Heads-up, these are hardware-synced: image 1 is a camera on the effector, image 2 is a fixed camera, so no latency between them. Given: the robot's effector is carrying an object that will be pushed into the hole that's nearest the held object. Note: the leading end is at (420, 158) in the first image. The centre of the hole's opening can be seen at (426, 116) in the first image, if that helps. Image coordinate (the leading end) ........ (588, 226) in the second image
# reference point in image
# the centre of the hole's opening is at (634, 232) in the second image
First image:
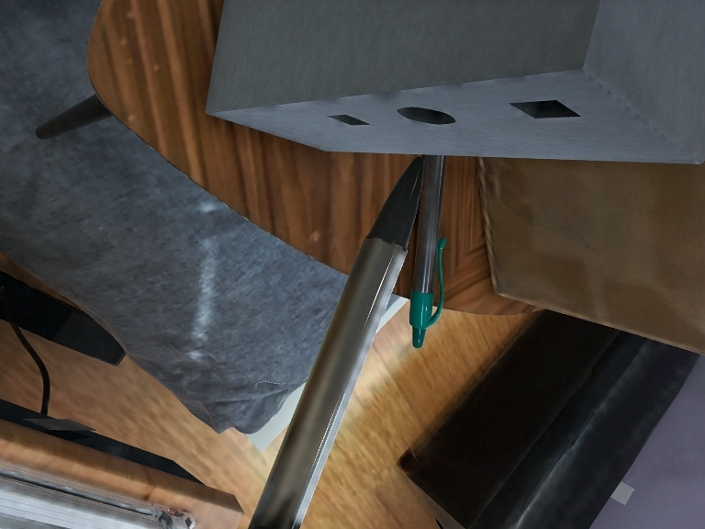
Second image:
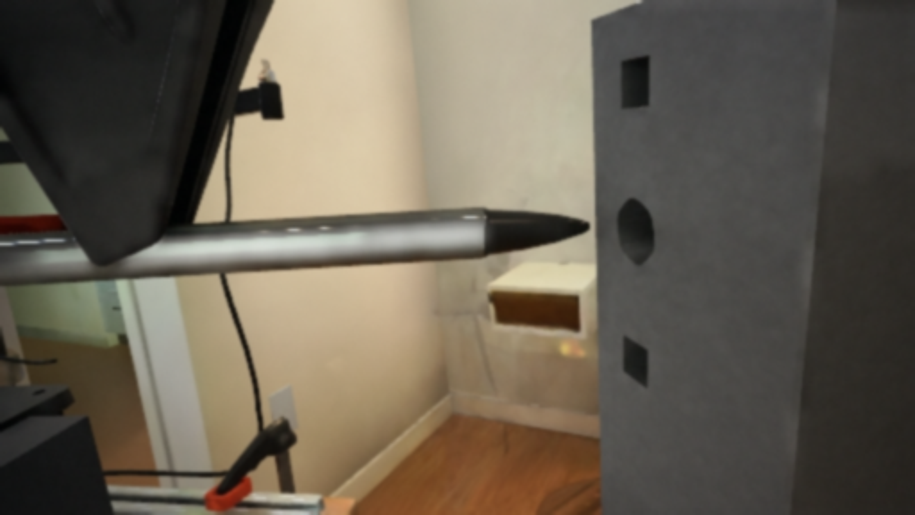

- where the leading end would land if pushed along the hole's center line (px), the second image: (631, 219)
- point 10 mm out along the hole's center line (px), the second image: (585, 240)
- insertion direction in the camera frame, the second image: [0.96, -0.16, 0.25]
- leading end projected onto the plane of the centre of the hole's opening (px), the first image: (429, 114)

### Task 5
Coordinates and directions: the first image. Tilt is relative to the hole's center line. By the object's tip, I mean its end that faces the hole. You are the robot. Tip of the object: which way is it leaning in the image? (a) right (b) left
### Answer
a

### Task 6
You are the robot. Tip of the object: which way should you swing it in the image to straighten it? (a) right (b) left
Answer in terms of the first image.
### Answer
b
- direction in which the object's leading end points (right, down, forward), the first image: [0.37, -0.92, 0.10]
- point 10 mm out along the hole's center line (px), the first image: (415, 165)

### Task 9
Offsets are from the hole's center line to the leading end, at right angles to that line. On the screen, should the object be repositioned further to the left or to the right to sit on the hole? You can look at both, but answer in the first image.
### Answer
It should be repositioned further to the left.

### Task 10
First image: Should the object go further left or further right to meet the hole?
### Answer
left

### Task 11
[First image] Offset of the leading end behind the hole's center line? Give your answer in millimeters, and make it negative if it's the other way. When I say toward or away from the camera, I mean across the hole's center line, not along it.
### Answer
-2.3

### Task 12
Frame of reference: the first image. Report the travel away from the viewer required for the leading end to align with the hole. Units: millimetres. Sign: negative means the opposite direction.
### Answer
2.3
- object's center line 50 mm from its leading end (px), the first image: (326, 397)
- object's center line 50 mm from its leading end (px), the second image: (309, 240)

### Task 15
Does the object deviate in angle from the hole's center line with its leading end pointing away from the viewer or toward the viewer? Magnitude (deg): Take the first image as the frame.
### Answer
away, 12.2°

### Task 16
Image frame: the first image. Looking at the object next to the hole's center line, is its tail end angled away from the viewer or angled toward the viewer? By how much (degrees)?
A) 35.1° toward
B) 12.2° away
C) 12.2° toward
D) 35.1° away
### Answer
C

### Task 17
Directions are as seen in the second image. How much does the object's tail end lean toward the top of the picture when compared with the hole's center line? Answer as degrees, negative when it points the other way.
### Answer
6.2

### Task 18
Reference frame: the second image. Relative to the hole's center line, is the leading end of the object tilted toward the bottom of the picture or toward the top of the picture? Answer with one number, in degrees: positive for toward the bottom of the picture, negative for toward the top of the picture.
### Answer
6.2
